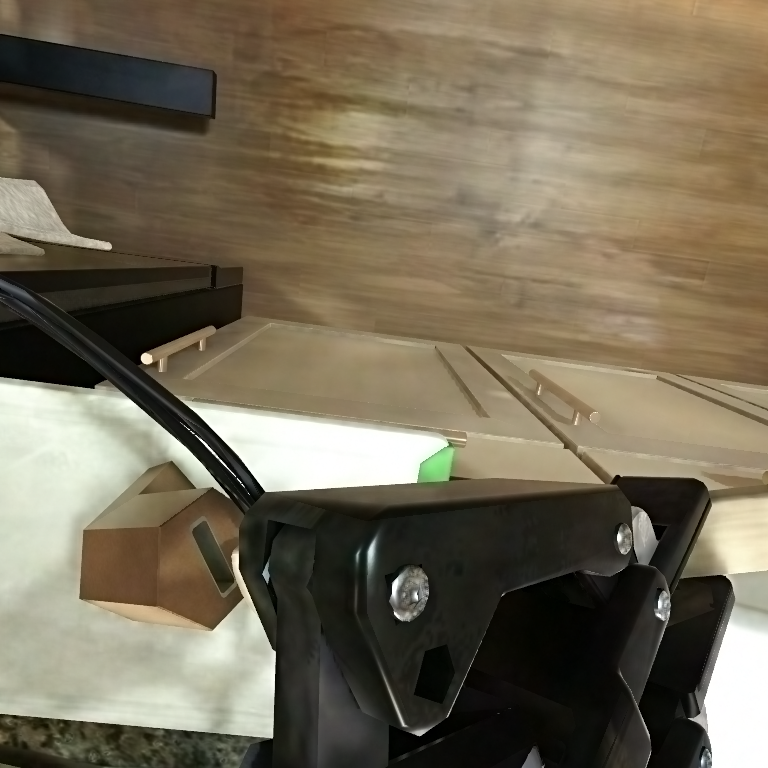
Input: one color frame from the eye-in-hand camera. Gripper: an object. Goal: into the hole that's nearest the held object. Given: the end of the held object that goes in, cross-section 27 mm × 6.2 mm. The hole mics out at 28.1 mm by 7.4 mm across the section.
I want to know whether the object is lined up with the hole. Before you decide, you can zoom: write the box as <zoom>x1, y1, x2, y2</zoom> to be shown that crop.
<zoom>140, 480, 330, 670</zoom>
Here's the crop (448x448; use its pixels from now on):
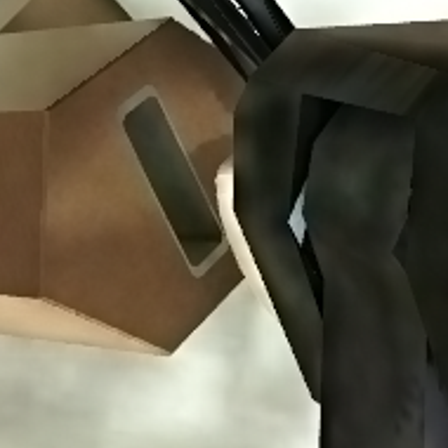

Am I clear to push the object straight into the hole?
Not yet. Tilt the object's rear end 6.0 degrees toward the bottom of the picture and 8.0 degrees toward the viewer, pivoting on its leading end. Roll it 4.2 degrees anticlockwise, as seen from its rear end. Shift the object 8.0 mm toward the top of the picture and 4.1 mm toward the viewer. Then push it straight in.

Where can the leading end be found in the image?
[239, 238]

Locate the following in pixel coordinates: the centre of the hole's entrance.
[173, 181]

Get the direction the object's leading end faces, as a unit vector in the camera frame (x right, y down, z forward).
[-0.90, 0.23, 0.38]

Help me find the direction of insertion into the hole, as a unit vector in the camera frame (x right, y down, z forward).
[-0.83, 0.17, 0.53]

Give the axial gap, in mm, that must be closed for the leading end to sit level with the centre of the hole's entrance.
12.2 mm

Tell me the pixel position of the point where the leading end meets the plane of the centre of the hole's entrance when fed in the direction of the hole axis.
[187, 235]
